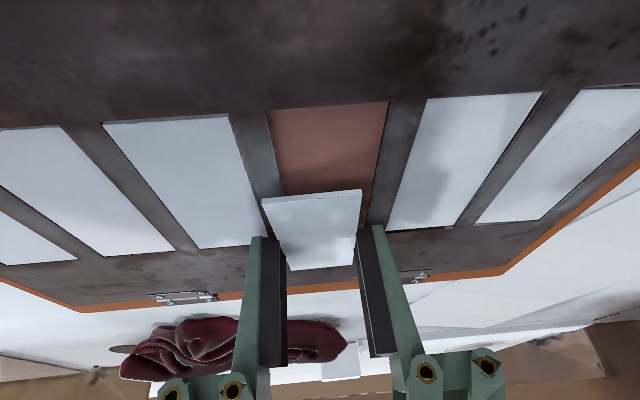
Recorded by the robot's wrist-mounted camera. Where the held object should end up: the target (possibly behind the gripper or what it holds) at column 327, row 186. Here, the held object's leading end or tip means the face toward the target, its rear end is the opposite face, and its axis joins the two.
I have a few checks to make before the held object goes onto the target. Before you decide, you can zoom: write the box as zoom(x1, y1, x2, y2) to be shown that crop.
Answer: zoom(130, 10, 470, 350)
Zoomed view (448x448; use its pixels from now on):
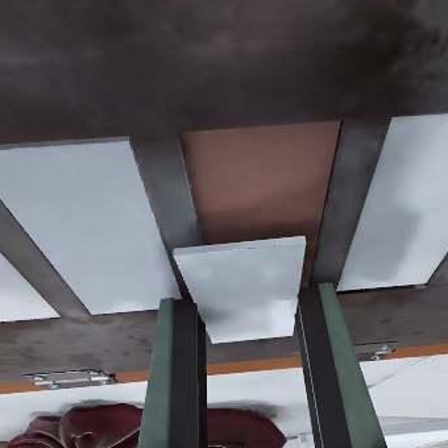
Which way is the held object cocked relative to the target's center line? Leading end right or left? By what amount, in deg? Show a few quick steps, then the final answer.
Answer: Leading end at [247, 299]
10 mm back along its center line: [249, 326]
If it were straight, that would be at [249, 325]
The difference has a component of 0.1 px left
At about 2.97 px/mm, that's 0.1 / 2.97 = 0.0 mm
Its rear end leans asin(0.0 / 10) = 0° that way
Answer: 0°
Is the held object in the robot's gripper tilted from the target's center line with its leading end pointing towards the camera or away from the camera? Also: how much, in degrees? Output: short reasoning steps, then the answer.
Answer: Leading end at [247, 299]
10 mm back along its center line: [249, 326]
If it were straight, that would be at [249, 325]
The difference has a component of 1.2 px away from the camera
At about 1.29 px/mm, that's 1.2 / 1.29 = 0.9 mm
Its rear end leans asin(0.9 / 10) = 5° that way, so its leading end points towards the camera
Answer: towards, 5°
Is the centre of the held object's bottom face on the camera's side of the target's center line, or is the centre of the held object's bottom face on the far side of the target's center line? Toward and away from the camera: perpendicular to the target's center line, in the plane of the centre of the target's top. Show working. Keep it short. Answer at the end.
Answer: Leading end at [247, 299], target at [260, 232]
Gap along the axis ≈ 5.8 mm
Pushed straight on, it lands at [246, 285]
Its miss has a component of 50.4 px away from the camera
Scale that way ≈ 1.74 px/mm
Offset = 50.4 / 1.74 = 29.0 mm
Answer: far side
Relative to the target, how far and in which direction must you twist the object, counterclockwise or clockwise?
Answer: Twist it 2° clockwise.
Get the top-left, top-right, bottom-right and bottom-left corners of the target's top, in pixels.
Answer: [177, 125], [342, 114], [307, 292], [213, 300]
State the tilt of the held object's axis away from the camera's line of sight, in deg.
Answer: 66°
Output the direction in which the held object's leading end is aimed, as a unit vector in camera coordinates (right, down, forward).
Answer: [-0.09, -0.85, 0.52]
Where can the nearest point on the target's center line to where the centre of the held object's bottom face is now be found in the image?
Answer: [262, 248]
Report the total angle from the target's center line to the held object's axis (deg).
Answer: 5°
